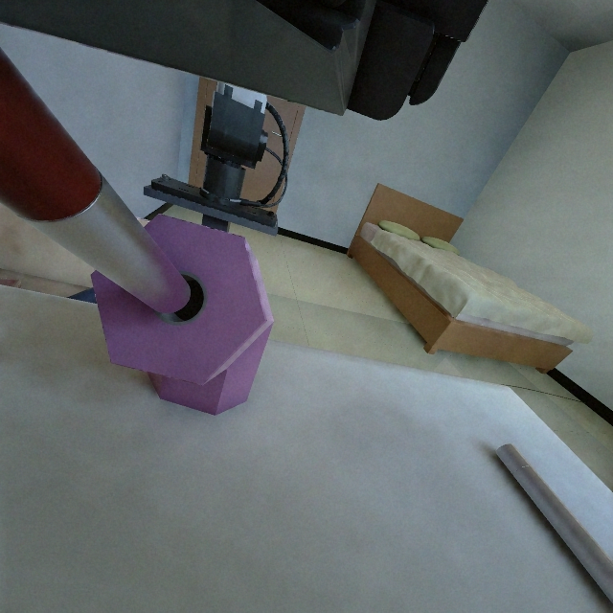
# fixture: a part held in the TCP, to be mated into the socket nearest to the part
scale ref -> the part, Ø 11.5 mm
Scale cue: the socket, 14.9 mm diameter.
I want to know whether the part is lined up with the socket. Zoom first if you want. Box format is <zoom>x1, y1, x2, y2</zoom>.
<zoom>0, 190, 250, 440</zoom>
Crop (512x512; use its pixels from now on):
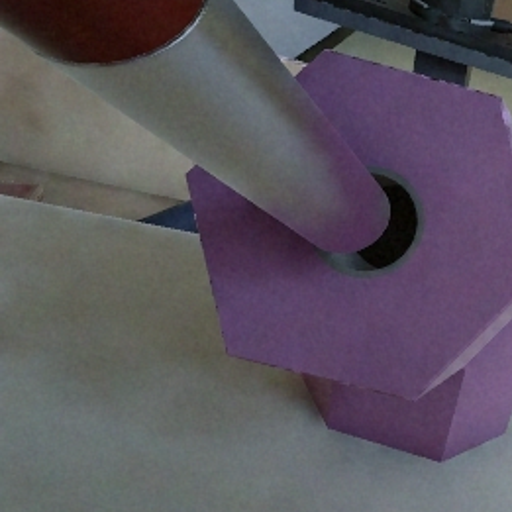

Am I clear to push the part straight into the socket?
No. Tilt the part's back end 15.0 degrees toward the bottom of the picture, pivoting on its leading end. Then guide it straight in.
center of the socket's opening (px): [367, 221]
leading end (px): [348, 215]
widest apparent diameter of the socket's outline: 102 px
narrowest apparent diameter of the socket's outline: 97 px
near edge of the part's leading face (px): [389, 225]
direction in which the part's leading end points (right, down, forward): [-0.13, 0.31, 0.94]
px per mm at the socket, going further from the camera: 6.7
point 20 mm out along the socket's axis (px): [288, 203]
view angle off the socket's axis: 24.0 degrees
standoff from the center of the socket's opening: 5 mm
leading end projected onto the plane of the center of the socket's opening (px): [364, 219]
